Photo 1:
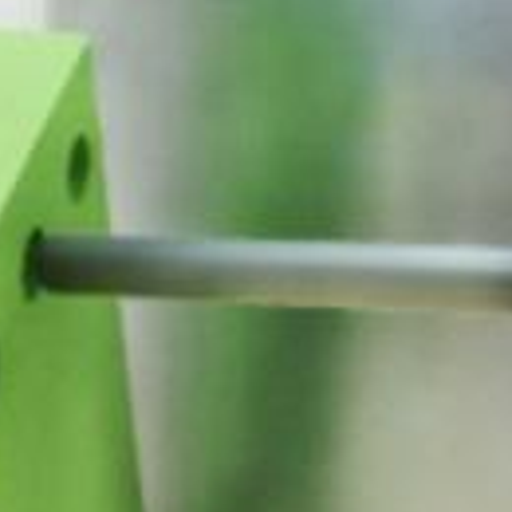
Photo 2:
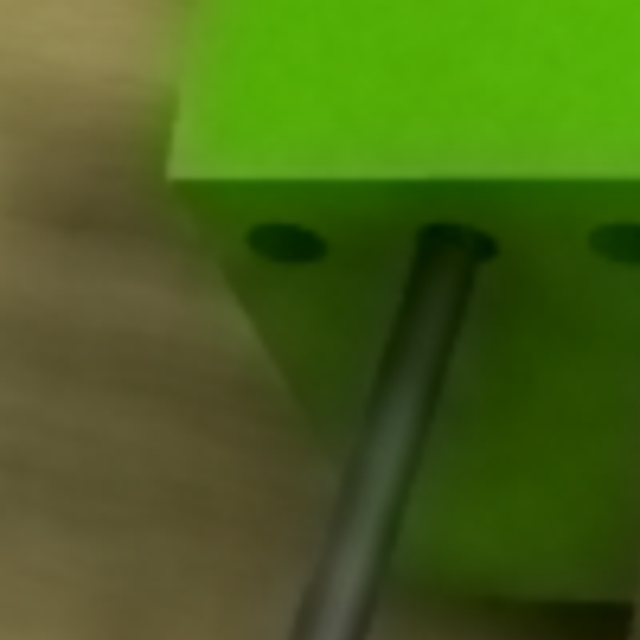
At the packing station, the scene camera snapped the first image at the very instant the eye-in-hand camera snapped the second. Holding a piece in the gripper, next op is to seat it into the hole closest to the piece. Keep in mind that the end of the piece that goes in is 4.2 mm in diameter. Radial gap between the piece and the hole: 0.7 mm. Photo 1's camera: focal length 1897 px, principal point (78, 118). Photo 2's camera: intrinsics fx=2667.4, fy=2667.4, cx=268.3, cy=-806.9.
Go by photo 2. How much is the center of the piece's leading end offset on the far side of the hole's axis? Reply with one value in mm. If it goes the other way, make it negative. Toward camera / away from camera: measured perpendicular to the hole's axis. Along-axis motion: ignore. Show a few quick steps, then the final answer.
Photo 2: leading end at (449, 251), hole at (455, 243)
Photo 1: leading end at (41, 263), hole at (34, 265)
Let g be the gap along the axis, d the offset away from photo 2's camera, and s the offset to the right in photo 2
s ≈ -0.3 mm
In photo 2 it looks 0.5 mm out along the axis: 0.89 g + 0.45 d = 0.5
In photo 1 it looks -0.1 mm across the axis (down is positive): 0.9 d - 0.43 s = -0.1
Solving: g = 0.7 mm, d = -0.3 mm
Answer: -0.3
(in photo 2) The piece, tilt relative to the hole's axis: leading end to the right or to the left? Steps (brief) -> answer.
Leading end at (449, 251)
20 mm back along its center line: (360, 532)
If it were straight, that would be at (418, 572)
The difference has a component of 60.5 px to the left
At about 16.97 px/mm, that's 60.5 / 16.97 = 3.6 mm
Its rear end leans asin(3.6 / 20) = 10° that way, so its leading end points to the right
Answer: Right
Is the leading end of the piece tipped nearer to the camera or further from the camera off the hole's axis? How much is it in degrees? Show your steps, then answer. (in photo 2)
If it were straight, the piece would be seen about 64° from end-on
It's seen about 55° from end-on
Its rear end leans 64 - 55 = 9° nearer to the camera, so its leading end points further from the camera
Answer: Further, 9°
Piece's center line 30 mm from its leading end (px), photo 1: (447, 278)
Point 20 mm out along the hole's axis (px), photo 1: (309, 295)
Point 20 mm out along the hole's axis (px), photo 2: (424, 562)
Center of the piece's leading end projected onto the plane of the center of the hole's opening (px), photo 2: (450, 241)
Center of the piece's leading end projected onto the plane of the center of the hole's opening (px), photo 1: (32, 262)
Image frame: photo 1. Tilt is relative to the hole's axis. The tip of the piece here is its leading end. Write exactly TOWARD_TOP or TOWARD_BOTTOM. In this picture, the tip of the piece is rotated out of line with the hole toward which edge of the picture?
TOWARD_BOTTOM
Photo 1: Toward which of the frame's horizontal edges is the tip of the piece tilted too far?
Toward the bottom edge
